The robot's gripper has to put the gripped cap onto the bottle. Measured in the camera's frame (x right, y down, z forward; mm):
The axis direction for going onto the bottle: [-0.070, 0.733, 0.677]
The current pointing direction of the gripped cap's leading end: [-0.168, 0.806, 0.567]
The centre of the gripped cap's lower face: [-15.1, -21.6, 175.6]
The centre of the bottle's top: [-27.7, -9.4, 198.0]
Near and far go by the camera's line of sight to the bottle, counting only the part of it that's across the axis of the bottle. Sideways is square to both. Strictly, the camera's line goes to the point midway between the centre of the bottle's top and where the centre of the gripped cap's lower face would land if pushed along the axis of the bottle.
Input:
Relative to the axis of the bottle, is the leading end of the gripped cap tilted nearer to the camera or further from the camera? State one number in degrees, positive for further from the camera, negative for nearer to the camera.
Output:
-7
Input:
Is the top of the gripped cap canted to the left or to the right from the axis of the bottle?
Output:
right
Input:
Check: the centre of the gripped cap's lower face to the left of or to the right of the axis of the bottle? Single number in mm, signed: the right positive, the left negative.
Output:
10.2
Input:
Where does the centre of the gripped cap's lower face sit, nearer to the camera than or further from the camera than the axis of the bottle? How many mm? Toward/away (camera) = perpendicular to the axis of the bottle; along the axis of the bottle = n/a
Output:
nearer, 9.1 mm
